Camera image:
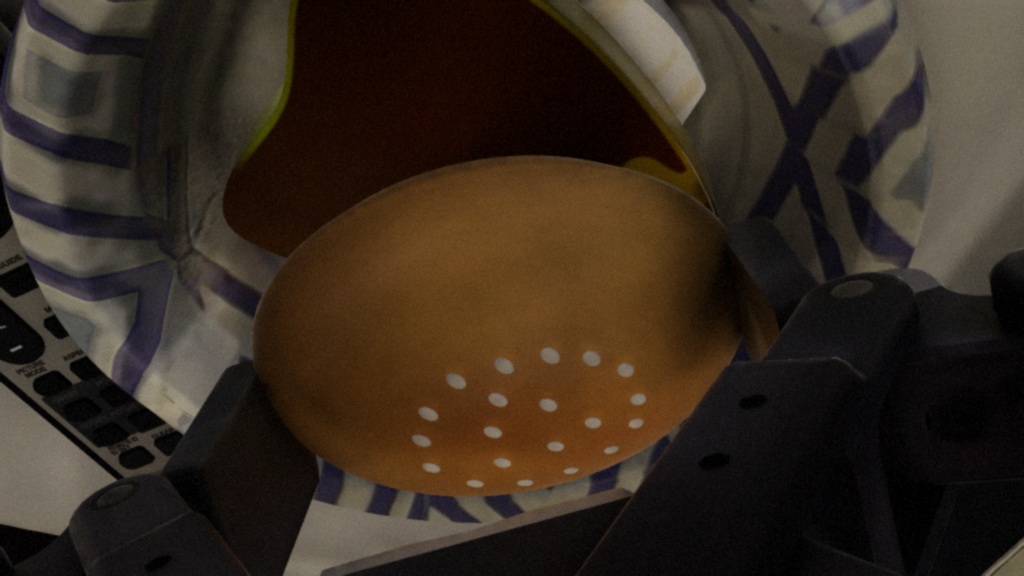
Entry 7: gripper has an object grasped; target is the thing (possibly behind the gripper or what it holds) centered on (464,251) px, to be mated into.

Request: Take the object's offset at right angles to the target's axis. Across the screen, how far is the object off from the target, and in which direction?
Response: 5.9 mm to the right
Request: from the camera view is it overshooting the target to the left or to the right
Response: to the right
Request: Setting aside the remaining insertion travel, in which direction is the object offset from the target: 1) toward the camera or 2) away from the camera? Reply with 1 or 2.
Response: 1
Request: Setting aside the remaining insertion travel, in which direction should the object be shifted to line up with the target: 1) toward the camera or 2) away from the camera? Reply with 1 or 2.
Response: 2
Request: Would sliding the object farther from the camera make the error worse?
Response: No
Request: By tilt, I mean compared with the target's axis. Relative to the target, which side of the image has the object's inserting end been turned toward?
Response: Left
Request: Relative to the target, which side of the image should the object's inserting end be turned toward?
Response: Right
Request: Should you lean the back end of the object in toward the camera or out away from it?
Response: toward
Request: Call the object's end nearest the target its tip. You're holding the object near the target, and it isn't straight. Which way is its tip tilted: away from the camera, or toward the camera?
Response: toward
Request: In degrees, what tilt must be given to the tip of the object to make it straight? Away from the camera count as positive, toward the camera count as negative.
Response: +9°
